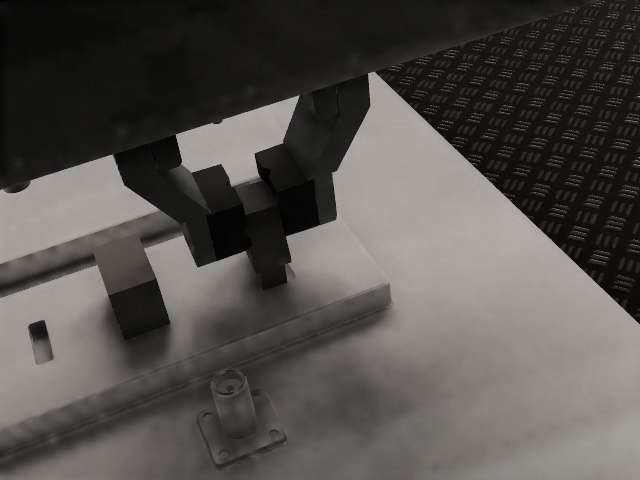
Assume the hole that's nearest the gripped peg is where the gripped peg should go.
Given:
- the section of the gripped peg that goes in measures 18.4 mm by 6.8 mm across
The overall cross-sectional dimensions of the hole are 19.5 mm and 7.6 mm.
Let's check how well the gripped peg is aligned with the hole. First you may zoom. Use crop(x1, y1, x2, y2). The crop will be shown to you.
crop(170, 120, 390, 340)
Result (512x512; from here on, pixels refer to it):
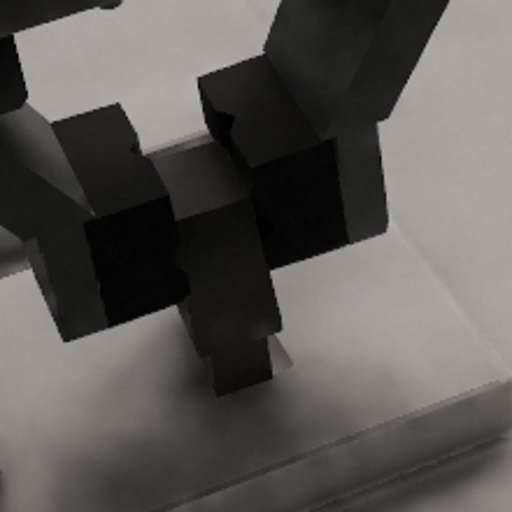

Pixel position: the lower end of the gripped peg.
[219, 331]

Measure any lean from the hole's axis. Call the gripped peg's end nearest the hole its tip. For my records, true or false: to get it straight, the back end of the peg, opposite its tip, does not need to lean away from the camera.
False

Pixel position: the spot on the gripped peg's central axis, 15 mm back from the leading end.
[206, 245]

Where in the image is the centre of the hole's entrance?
[235, 328]

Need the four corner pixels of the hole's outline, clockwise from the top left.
[178, 293], [236, 273], [294, 365], [233, 388]

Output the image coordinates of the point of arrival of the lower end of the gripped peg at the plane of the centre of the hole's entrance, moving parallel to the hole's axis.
[222, 343]

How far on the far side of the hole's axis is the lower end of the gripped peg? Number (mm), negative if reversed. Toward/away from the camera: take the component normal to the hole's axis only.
-2

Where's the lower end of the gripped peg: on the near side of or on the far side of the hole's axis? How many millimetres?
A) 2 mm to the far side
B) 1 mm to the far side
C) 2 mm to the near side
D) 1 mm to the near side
C

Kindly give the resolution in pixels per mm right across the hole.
8.4

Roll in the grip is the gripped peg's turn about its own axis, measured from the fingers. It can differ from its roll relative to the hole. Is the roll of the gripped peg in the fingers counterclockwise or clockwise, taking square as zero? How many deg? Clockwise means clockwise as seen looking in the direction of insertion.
2 degrees clockwise

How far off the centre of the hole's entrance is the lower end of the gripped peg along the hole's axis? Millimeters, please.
2 mm

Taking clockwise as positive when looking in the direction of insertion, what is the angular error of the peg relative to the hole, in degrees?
3°

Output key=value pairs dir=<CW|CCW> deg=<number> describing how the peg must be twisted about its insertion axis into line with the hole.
dir=CCW deg=3

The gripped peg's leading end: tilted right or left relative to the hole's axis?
Left

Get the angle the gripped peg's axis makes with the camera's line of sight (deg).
40
